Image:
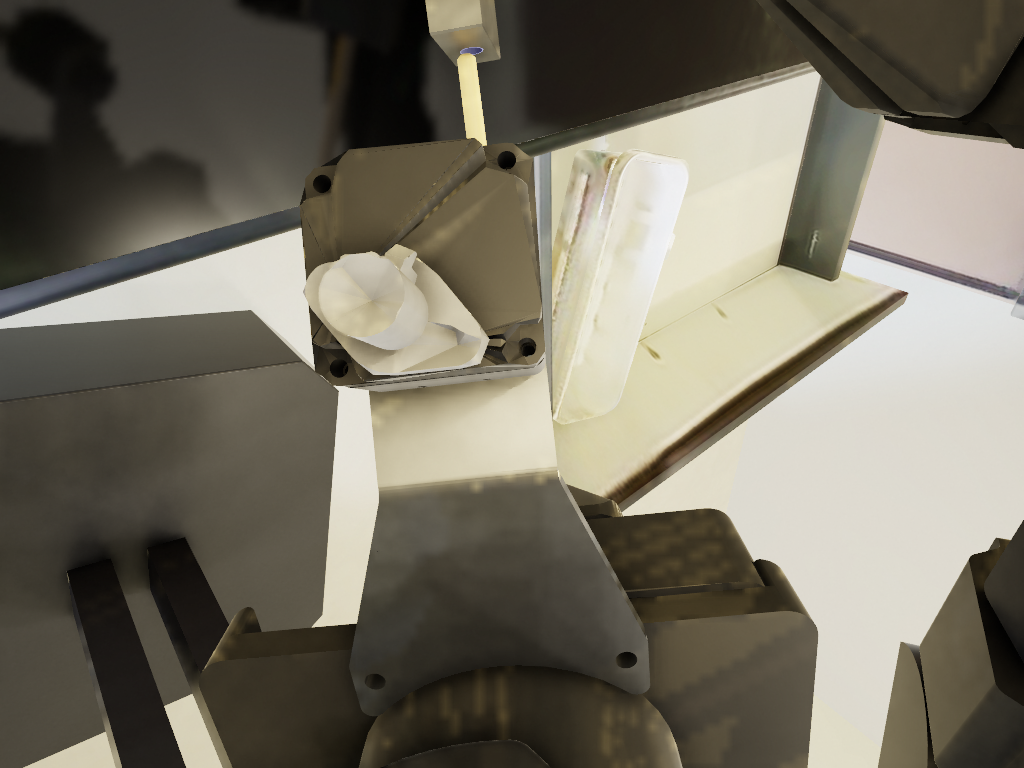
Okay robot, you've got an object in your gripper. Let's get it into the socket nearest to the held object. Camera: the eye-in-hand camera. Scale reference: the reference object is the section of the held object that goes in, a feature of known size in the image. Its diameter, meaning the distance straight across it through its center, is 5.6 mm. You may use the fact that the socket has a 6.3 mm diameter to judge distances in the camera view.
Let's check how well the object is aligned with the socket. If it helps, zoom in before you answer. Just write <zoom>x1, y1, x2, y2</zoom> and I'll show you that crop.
<zoom>400, 20, 550, 170</zoom>
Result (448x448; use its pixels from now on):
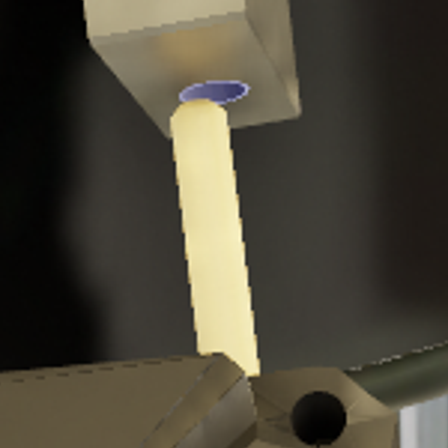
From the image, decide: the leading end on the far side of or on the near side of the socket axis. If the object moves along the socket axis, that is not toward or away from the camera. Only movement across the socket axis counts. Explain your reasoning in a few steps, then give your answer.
Leading end at (196, 105), socket at (213, 92)
Gap along the axis ≈ 1.9 mm
Pushed straight in, it lands at (194, 84)
Its miss has a component of 10.9 px to the near side
Scale that way ≈ 3.28 px/mm
Offset = 10.9 / 3.28 = 3.3 mm
Answer: Near side
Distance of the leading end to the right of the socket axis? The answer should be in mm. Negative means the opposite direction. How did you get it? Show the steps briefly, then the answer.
Leading end at (196, 105), socket at (213, 92)
Gap along the axis ≈ 1.9 mm
Pushed straight in, it lands at (194, 84)
Its miss has a component of 18.3 px left
Scale that way ≈ 10.21 px/mm
Offset = 18.3 / 10.21 = 1.8 mm
Answer: -1.8
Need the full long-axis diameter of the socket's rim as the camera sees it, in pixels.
63 px
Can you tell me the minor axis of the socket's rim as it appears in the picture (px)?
20 px
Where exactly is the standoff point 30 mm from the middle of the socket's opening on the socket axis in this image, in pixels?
(252, 410)
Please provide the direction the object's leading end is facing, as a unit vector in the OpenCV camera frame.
[-0.12, -0.97, -0.20]
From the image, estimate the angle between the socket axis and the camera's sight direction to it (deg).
74°
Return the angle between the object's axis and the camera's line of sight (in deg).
74°
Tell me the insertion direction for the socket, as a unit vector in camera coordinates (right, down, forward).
[-0.12, -0.97, -0.21]
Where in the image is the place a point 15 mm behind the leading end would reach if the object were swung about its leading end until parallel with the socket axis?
(217, 269)
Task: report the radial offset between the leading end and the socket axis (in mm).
3.8 mm
